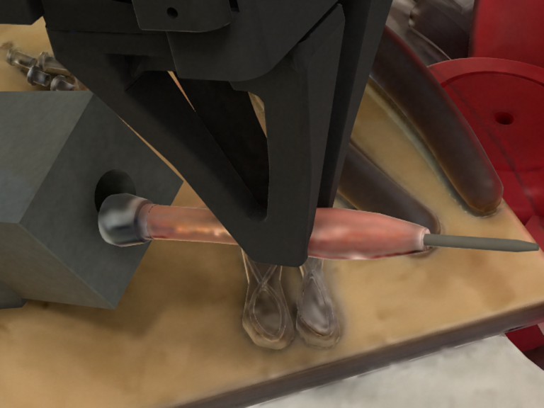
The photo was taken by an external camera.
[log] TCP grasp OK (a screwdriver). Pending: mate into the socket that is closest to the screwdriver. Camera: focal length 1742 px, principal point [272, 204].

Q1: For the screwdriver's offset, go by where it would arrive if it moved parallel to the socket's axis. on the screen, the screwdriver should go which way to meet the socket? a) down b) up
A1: b

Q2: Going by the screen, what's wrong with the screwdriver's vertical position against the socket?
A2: It's low

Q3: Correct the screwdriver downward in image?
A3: No

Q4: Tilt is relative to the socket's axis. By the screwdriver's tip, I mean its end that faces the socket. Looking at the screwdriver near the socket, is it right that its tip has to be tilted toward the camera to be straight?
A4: No

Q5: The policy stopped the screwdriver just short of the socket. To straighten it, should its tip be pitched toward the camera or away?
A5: Its tip should be pitched away from the camera.

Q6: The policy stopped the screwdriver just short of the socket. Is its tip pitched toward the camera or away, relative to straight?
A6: Its tip is pitched toward the camera.

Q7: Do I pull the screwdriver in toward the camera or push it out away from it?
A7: Push it out away from the camera, 5.7 mm.
